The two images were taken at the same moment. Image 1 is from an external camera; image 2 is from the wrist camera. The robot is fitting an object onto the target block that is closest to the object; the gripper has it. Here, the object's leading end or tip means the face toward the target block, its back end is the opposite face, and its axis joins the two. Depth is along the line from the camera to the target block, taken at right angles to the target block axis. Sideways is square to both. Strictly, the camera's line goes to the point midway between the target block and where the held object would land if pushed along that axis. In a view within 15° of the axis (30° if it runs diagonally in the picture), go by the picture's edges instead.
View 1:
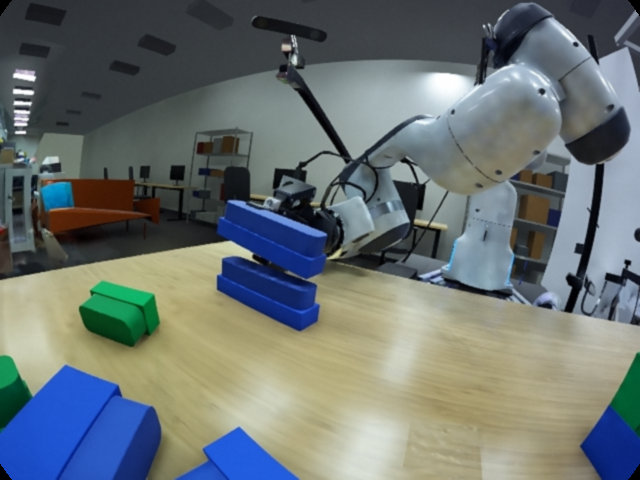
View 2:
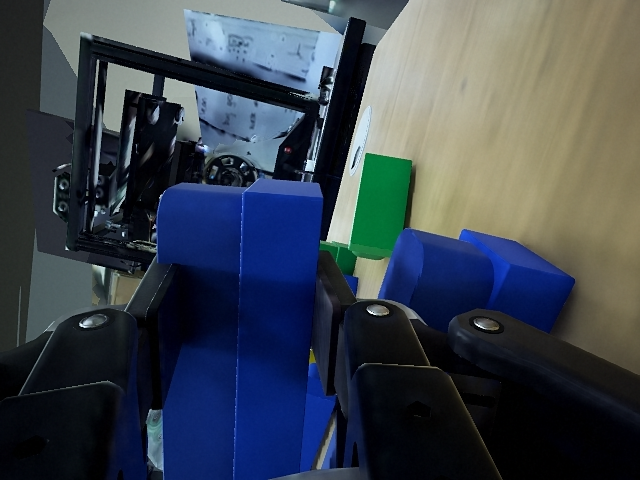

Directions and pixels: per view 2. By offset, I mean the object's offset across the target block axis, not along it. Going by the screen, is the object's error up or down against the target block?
The error is up on the screen.
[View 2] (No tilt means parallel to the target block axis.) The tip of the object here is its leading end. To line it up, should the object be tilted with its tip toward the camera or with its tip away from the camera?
Tilt it 6° with its tip away from the camera.
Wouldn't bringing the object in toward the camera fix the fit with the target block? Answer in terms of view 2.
No
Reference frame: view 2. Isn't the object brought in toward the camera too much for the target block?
Yes
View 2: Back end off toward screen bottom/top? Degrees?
Toward screen bottom, 7°
